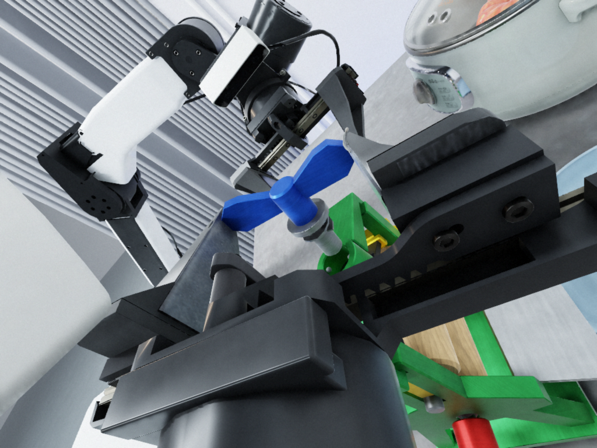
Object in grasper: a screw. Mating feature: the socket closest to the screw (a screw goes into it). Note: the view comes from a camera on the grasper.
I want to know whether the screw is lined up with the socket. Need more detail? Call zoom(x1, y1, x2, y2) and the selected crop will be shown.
zoom(260, 180, 370, 290)
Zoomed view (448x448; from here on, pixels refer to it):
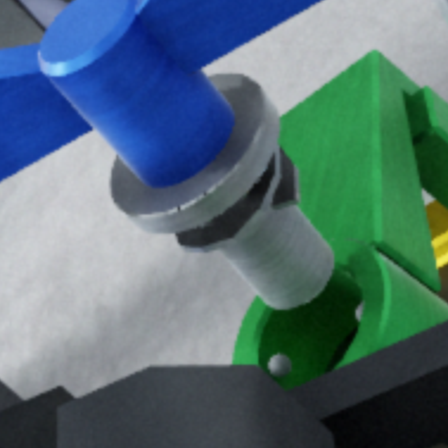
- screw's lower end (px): [301, 279]
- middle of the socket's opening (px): [304, 327]
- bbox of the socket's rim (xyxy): [253, 265, 359, 392]
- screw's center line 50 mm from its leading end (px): [95, 36]
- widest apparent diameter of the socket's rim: 140 px
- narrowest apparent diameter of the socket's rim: 86 px
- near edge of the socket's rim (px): [342, 355]
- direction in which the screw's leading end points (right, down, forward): [0.56, 0.62, 0.55]
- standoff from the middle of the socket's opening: 5.5 mm
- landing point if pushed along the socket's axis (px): [327, 298]
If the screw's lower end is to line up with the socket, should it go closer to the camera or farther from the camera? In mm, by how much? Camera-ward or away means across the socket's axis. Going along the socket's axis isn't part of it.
farther, 0.3 mm
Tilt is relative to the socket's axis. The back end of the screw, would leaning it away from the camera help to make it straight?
Yes
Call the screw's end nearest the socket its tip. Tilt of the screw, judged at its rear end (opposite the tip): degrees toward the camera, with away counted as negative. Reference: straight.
5°
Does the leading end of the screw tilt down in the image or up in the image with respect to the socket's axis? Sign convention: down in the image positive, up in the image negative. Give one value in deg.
11
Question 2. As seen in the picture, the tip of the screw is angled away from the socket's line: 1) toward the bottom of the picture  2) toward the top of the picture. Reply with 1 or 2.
1
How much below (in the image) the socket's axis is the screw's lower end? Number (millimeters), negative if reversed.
-5.3
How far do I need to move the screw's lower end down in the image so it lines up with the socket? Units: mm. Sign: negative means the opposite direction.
5.3
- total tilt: 12°
